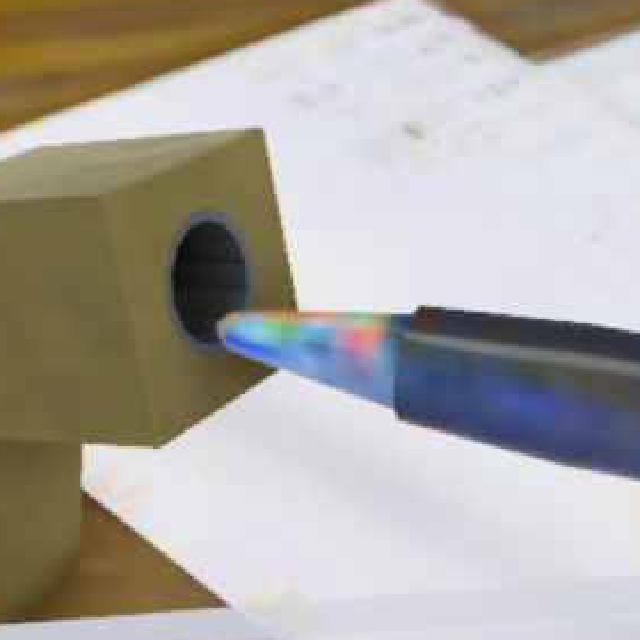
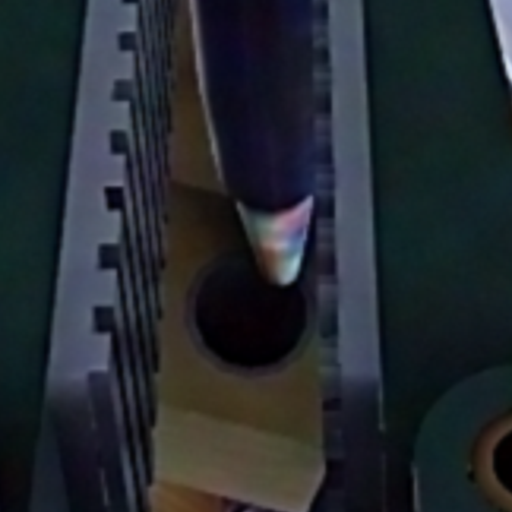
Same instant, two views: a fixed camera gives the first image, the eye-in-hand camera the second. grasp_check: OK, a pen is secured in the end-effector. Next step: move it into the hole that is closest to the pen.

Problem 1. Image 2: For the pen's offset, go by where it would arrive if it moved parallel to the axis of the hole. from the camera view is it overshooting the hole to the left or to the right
to the right
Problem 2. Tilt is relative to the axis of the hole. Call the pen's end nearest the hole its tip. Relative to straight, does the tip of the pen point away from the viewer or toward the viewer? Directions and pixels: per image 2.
toward
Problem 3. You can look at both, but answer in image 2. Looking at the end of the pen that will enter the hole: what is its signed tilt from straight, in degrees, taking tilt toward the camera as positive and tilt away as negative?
14°
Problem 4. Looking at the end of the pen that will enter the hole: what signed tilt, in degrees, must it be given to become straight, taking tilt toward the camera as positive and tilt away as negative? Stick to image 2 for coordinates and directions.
-14°
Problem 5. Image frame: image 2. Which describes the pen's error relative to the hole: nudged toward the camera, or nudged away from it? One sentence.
It's nudged away from the camera.
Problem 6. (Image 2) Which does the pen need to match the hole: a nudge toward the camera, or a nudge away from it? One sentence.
It needs a nudge toward the camera.
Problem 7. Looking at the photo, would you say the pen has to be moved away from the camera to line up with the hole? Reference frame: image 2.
No
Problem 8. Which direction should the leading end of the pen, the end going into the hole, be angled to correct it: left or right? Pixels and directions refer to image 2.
left
